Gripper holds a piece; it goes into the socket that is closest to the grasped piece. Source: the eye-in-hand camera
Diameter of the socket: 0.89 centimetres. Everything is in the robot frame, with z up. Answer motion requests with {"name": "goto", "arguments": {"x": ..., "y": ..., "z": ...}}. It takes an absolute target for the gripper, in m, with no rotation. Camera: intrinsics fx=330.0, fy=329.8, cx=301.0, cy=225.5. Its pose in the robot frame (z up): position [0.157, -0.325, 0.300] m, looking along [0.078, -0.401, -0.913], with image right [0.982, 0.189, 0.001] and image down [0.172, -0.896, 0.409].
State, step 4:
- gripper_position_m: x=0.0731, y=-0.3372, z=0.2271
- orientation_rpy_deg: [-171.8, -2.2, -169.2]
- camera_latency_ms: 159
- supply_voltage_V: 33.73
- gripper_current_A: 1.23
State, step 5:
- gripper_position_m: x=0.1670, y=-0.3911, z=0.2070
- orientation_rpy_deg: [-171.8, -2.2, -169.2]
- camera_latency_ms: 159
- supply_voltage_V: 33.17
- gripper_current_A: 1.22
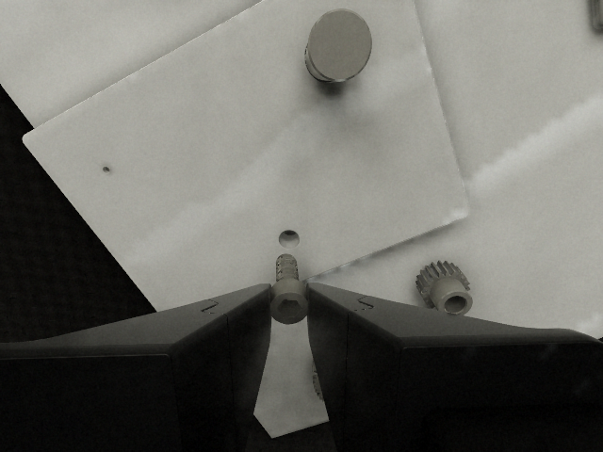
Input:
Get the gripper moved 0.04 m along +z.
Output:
{"name": "goto", "arguments": {"x": 0.1670, "y": -0.3911, "z": 0.2470}}
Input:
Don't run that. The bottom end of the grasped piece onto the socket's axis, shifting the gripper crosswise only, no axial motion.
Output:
{"name": "goto", "arguments": {"x": 0.1672, "y": -0.3893, "z": 0.2070}}
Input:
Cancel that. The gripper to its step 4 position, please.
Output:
{"name": "goto", "arguments": {"x": 0.0731, "y": -0.3372, "z": 0.2271}}
